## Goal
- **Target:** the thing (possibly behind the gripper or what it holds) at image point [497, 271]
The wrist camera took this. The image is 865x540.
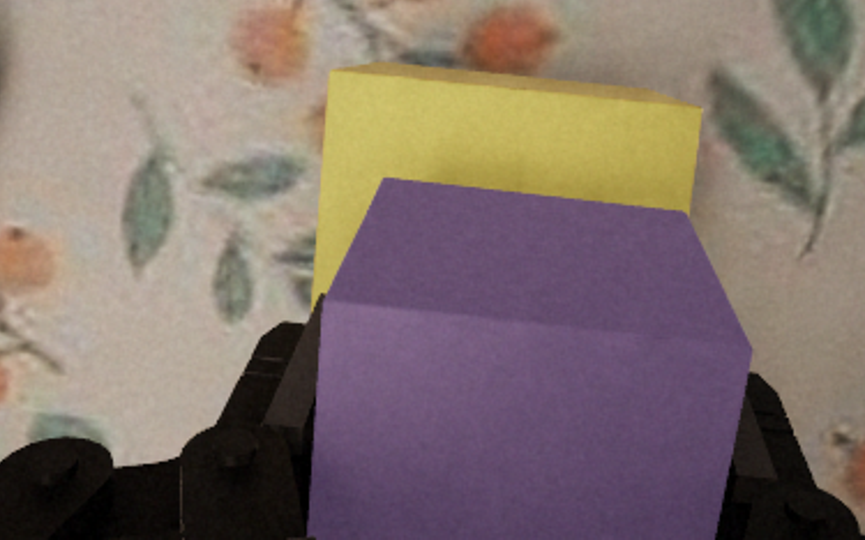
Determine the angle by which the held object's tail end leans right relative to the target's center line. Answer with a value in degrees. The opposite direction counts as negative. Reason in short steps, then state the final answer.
Leading end at [517, 332]
50 mm back along its center line: [513, 511]
If it were straight, that would be at [521, 454]
The difference has a component of 7.9 px left
At about 8.25 px/mm, that's 7.9 / 8.25 = 1.0 mm
Its tail end leans asin(1.0 / 50) = 1° that way, so its leading end points right
Answer: -1
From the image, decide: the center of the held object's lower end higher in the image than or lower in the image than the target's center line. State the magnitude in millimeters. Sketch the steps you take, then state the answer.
Leading end at [517, 332], target at [497, 271]
Gap along the axis ≈ 20.2 mm
Pushed straight on, it lands at [516, 301]
Its miss has a component of 30.4 px down in the image
Scale that way ≈ 5.13 px/mm
Offset = 30.4 / 5.13 = 5.9 mm
Answer: 5.9 mm lower
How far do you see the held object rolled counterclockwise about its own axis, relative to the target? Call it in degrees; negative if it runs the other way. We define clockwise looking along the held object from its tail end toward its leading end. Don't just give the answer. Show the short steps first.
Across its leading end, its midline runs from [371, 316] to [663, 349]
Matched to the target, that would run from [371, 318] to [663, 347]
So it's rolled about 1° clockwise
Answer: -1
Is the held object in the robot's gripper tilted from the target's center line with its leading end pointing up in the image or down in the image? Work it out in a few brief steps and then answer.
Leading end at [517, 332]
50 mm back along its center line: [513, 511]
If it were straight, that would be at [521, 454]
The difference has a component of 59.4 px down in the image
At about 7.85 px/mm, that's 59.4 / 7.85 = 7.6 mm
Its tail end leans asin(7.6 / 50) = 9° that way, so its leading end points up in the image
Answer: Up
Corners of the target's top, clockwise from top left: [327, 67], [705, 106], [659, 464], [299, 429]
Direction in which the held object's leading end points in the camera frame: [0.02, -0.28, 0.96]
